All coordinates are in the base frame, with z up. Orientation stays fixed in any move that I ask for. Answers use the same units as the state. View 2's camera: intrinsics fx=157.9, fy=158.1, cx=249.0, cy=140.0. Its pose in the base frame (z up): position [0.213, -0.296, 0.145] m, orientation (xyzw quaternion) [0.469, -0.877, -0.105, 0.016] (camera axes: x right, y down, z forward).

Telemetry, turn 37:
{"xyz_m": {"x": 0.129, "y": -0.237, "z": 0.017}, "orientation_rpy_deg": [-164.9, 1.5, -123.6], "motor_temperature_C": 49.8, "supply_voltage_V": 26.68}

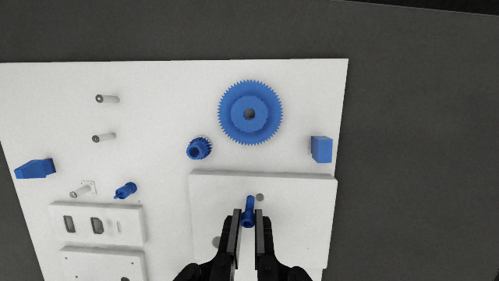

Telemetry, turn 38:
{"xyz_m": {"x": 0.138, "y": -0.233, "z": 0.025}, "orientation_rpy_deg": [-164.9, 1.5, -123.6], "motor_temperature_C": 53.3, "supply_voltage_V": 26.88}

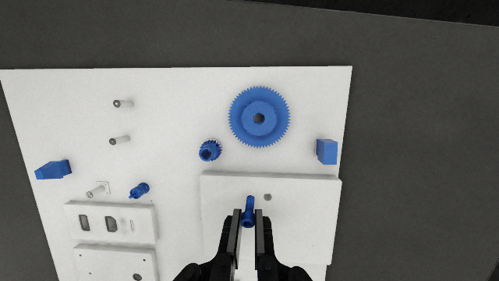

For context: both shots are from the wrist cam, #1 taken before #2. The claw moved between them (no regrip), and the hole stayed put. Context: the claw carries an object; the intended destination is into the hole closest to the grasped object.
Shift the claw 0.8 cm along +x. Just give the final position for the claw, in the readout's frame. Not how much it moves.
{"x": 0.146, "y": -0.233, "z": 0.025}
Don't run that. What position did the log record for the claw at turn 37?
{"x": 0.129, "y": -0.237, "z": 0.017}
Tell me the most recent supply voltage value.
26.88 V
